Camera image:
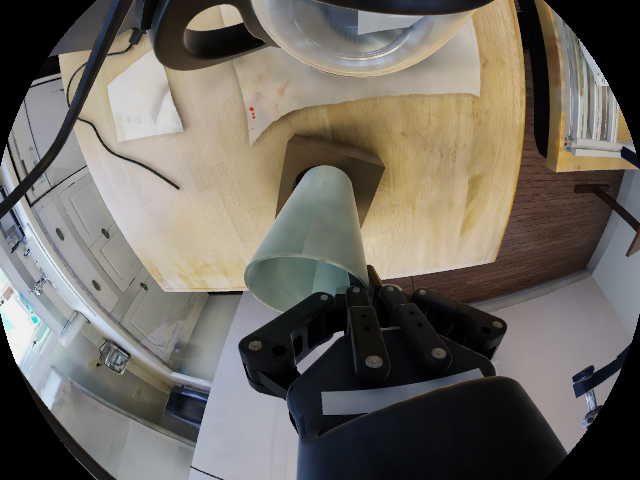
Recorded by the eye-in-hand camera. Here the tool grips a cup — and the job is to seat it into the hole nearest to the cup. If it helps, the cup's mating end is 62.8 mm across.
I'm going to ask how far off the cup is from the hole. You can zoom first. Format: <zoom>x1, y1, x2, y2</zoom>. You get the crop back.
<zoom>220, 80, 460, 320</zoom>
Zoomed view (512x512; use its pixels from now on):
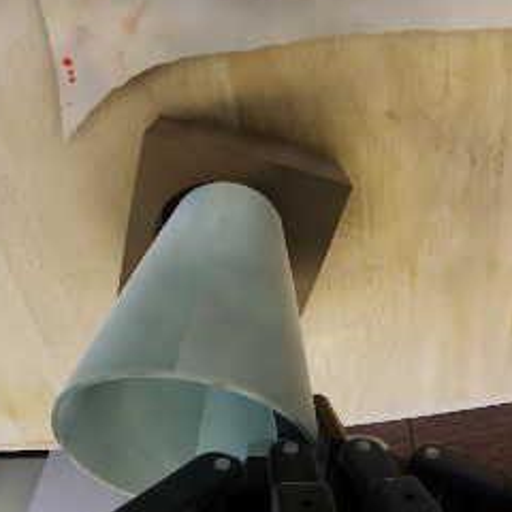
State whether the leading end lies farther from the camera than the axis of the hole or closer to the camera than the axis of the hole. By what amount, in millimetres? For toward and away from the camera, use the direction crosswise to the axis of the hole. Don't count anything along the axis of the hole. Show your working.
Leading end at (227, 229), hole at (215, 242)
Gap along the axis ≈ 11.8 mm
Pushed straight in, it lands at (228, 220)
Its miss has a component of 23.4 px closer to the camera
Scale that way ≈ 1.73 px/mm
Offset = 23.4 / 1.73 = 13.5 mm
=> 13.5 mm closer
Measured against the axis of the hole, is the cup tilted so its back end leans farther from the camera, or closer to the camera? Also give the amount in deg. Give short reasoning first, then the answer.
Leading end at (227, 229)
50 mm back along its center line: (214, 295)
If it were straight, that would be at (222, 279)
The difference has a component of 18.4 px farther from the camera
At about 2.08 px/mm, that's 18.4 / 2.08 = 8.8 mm
Its back end leans asin(8.8 / 50) = 10° that way, so its leading end points closer to the camera
=> 10° farther
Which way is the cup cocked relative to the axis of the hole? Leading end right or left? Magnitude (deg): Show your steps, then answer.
Leading end at (227, 229)
50 mm back along its center line: (214, 295)
If it were straight, that would be at (222, 279)
The difference has a component of 6.1 px left
At about 2.43 px/mm, that's 6.1 / 2.43 = 2.5 mm
Its back end leans asin(2.5 / 50) = 3° that way, so its leading end points right
=> 3° right
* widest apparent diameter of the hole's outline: 126 px
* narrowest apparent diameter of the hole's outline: 112 px
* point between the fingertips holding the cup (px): (297, 419)
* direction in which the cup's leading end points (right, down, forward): [0.13, -0.73, 0.67]
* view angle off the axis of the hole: 26°
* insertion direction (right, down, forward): [0.06, -0.61, 0.79]
